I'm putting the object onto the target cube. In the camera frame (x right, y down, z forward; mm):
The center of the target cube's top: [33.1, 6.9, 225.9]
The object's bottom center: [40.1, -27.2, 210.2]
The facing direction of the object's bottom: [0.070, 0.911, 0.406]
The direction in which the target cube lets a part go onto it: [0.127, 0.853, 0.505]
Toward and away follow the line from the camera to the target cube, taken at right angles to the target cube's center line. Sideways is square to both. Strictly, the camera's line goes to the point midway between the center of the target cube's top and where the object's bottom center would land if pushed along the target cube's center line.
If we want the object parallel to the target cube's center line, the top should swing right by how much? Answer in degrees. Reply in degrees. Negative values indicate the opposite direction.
-2
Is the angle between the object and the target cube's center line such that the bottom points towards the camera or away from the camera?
towards
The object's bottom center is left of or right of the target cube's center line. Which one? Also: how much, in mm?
right, 11.1 mm
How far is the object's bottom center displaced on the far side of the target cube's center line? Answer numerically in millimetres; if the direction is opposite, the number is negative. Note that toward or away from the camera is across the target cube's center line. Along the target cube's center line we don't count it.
5.3
